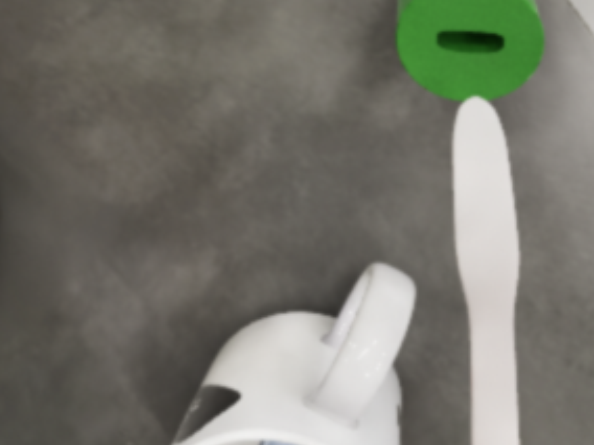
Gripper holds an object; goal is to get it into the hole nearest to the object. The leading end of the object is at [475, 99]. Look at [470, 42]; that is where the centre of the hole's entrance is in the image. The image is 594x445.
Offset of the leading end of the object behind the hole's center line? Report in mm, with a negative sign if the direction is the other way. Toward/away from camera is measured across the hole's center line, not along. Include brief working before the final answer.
Leading end at [475, 99], hole at [470, 42]
Gap along the axis ≈ 32.4 mm
Pushed straight in, it lands at [471, 54]
Its miss has a component of 11.9 px away from the viewer
Scale that way ≈ 2.79 px/mm
Offset = 11.9 / 2.79 = 4.3 mm
Final answer: 4.3
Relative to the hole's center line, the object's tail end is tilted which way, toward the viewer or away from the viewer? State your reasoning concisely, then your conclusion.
Leading end at [475, 99]
50 mm back along its center line: [486, 218]
If it were straight, that would be at [484, 191]
The difference has a component of 29.2 px away from the viewer
At about 3.31 px/mm, that's 29.2 / 3.31 = 8.8 mm
Its tail end leans asin(8.8 / 50) = 10° that way, so its leading end points toward the viewer
Final answer: away
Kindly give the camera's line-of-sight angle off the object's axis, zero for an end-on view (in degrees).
37
